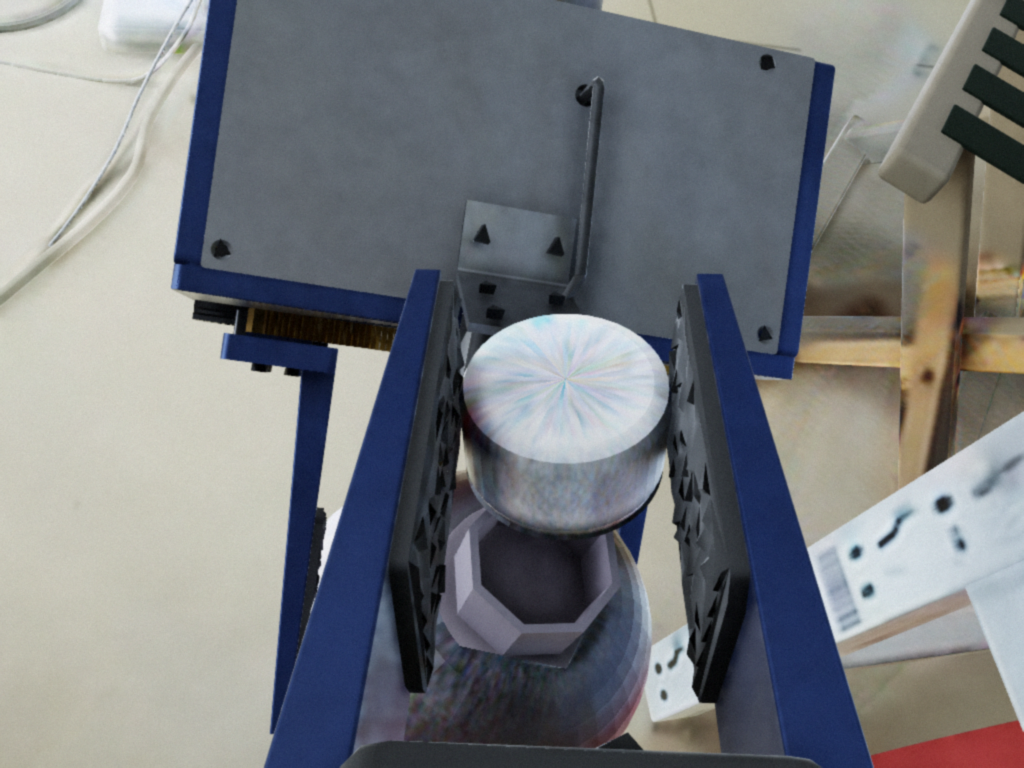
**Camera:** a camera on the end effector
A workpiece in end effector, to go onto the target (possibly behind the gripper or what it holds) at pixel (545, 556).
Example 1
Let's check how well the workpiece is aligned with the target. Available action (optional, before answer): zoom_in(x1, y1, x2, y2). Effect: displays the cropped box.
zoom_in(330, 270, 750, 690)
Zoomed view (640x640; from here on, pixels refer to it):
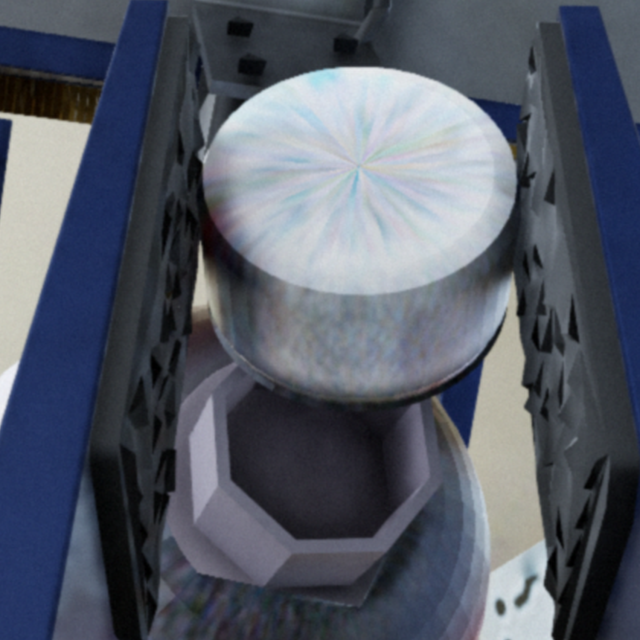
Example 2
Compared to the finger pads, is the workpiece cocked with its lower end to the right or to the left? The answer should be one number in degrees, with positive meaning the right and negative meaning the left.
+1
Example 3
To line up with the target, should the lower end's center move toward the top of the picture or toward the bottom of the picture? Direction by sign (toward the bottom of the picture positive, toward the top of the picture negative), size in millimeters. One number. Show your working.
Lower end at (356, 285), target at (327, 436)
Gap along the axis ≈ 9.8 mm
Pushed straight on, it lands at (332, 321)
Its miss has a component of 115.2 px toward the top of the picture
Scale that way ≈ 8.55 px/mm
Offset = 115.2 / 8.55 = 13.5 mm
Final answer: +13.5
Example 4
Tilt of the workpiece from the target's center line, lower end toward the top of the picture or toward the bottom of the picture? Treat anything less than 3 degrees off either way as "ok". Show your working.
Lower end at (356, 285)
10 mm back along its center line: (356, 223)
If it were straight, that would be at (384, 243)
The difference has a component of 20.6 px toward the top of the picture
At about 8.82 px/mm, that's 20.6 / 8.82 = 2.3 mm
Its top leans asin(2.3 / 10) = 13° that way, so its lower end points toward the bottom of the picture
Final answer: Down
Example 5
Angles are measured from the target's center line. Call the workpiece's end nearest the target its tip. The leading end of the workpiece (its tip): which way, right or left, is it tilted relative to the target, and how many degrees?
Right, 15°
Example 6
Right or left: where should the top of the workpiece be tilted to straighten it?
right
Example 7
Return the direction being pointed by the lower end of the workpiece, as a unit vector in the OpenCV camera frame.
[0.04, 0.69, 0.73]
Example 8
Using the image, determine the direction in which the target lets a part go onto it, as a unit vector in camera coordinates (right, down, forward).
[-0.23, 0.49, 0.84]
